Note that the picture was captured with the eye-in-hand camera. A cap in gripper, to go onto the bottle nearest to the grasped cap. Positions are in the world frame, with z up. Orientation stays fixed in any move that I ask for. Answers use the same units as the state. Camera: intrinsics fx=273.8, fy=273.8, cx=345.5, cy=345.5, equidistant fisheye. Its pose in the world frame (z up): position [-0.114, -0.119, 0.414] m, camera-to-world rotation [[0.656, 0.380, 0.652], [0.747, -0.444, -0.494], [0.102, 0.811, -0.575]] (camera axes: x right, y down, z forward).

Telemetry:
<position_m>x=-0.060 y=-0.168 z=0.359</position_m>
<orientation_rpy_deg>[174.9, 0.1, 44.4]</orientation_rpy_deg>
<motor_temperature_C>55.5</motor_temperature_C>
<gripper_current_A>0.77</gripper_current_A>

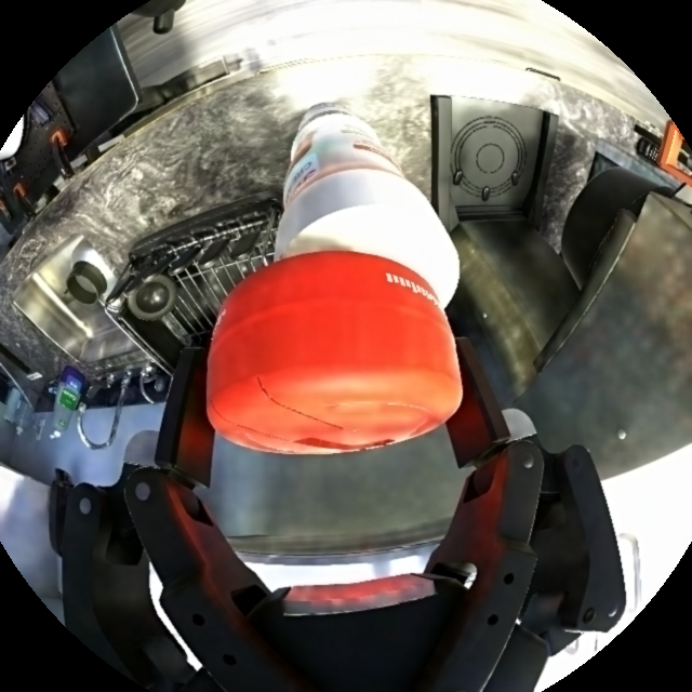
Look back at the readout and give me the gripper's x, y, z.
x=-0.060 y=-0.168 z=0.359
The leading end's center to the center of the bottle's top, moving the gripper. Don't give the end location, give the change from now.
x=0.004 y=0.015 z=-0.012
